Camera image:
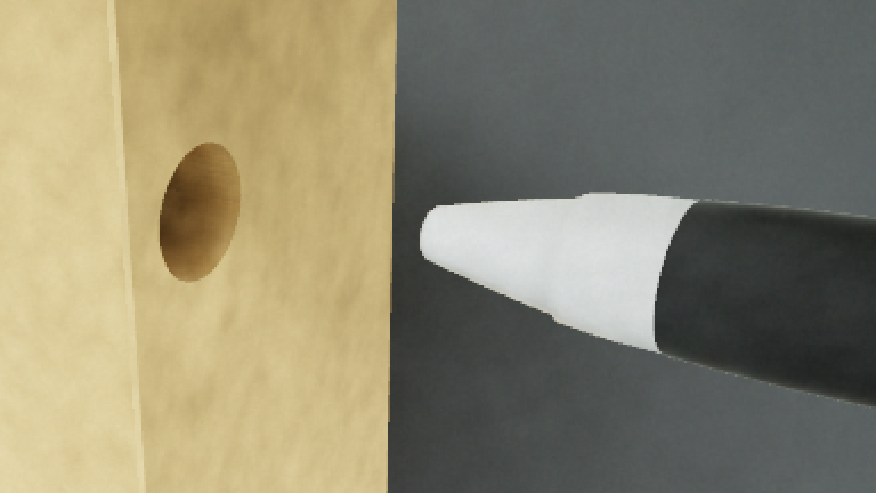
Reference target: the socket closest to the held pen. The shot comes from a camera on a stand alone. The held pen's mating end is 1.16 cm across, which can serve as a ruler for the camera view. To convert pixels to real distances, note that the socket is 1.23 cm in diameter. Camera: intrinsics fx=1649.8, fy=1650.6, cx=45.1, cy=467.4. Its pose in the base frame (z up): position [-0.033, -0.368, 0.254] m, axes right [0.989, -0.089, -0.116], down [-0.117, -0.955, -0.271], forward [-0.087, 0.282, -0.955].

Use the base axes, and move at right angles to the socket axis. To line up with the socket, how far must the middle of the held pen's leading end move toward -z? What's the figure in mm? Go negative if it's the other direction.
8.2
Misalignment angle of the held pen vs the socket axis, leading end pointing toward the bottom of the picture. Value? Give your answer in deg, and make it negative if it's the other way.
1
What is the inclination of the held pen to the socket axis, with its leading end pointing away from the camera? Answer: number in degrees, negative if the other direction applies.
-1
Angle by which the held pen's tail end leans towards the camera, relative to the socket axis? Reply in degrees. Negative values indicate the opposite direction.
-1
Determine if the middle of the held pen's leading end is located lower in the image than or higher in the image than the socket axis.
higher
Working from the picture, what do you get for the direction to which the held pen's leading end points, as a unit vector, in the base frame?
[-0.79, 0.47, -0.39]
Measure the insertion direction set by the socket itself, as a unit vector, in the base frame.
[-0.78, 0.49, -0.40]
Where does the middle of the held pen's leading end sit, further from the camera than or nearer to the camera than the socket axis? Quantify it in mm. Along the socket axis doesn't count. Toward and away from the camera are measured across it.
nearer, 8.9 mm
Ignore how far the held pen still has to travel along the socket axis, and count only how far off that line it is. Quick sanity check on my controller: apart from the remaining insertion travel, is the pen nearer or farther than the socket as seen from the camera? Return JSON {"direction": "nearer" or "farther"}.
{"direction": "nearer"}
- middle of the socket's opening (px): [200, 213]
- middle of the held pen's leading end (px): [430, 232]
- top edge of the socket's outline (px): [216, 142]
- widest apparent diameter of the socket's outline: 143 px
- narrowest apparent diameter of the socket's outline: 77 px
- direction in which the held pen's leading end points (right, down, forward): [-0.78, -0.25, 0.58]
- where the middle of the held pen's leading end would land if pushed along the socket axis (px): [148, 176]
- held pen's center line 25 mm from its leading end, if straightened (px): [778, 301]
